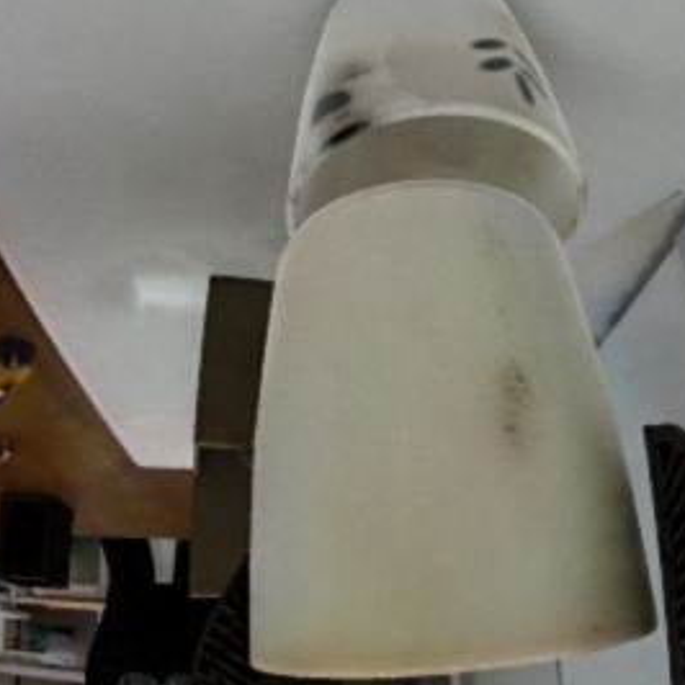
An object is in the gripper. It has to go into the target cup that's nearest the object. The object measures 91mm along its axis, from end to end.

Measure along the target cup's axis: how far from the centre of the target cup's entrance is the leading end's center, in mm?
17.2 mm

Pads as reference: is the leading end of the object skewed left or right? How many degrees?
1° right

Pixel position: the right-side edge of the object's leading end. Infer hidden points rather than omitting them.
[551, 247]

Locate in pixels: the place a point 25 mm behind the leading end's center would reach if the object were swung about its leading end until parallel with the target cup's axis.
[426, 348]

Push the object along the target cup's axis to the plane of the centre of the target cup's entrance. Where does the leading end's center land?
[415, 205]

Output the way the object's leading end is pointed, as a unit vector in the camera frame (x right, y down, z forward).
[-0.09, -0.93, 0.35]

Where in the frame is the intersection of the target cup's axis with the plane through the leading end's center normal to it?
[444, 275]

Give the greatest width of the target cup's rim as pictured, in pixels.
285

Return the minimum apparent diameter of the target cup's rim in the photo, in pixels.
184

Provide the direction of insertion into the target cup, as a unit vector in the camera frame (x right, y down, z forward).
[-0.07, -0.90, 0.43]

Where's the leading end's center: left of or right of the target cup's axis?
left

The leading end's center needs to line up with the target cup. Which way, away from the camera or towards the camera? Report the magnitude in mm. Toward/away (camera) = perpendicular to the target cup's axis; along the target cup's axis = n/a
8.1 mm away

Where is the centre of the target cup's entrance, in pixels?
[438, 223]

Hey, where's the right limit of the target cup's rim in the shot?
[579, 214]

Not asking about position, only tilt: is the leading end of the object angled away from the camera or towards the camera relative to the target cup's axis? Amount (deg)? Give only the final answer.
5° towards
